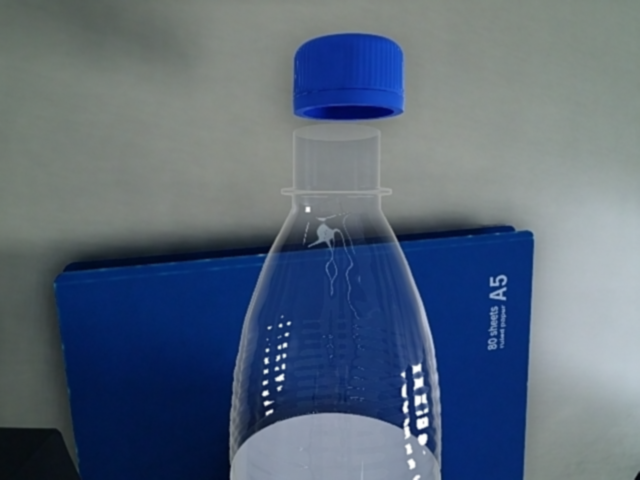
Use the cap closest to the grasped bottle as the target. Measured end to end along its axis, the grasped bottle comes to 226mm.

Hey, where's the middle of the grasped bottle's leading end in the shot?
(336, 133)
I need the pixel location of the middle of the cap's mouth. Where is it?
(348, 113)
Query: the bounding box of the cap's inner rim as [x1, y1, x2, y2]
[302, 105, 393, 119]
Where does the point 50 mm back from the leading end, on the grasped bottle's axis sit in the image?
(335, 304)
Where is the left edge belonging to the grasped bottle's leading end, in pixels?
(293, 133)
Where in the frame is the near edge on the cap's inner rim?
(348, 105)
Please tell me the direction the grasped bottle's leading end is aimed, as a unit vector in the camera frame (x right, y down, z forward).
[0.00, -1.00, -0.06]
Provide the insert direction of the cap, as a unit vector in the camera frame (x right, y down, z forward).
[-0.01, -0.99, -0.14]
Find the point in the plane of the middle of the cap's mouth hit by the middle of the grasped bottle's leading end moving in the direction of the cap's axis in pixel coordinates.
(336, 113)
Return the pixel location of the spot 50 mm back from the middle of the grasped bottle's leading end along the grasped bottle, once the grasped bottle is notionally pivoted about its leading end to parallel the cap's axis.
(336, 300)
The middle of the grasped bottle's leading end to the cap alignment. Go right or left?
right
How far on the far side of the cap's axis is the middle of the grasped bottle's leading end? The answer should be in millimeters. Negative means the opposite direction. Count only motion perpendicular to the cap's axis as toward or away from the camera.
0
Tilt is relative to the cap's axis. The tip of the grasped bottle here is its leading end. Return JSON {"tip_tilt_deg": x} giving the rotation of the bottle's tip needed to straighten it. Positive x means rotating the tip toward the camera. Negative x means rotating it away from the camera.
{"tip_tilt_deg": 5}
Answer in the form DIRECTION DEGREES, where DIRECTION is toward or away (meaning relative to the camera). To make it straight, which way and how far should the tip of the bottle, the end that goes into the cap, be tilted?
toward 5
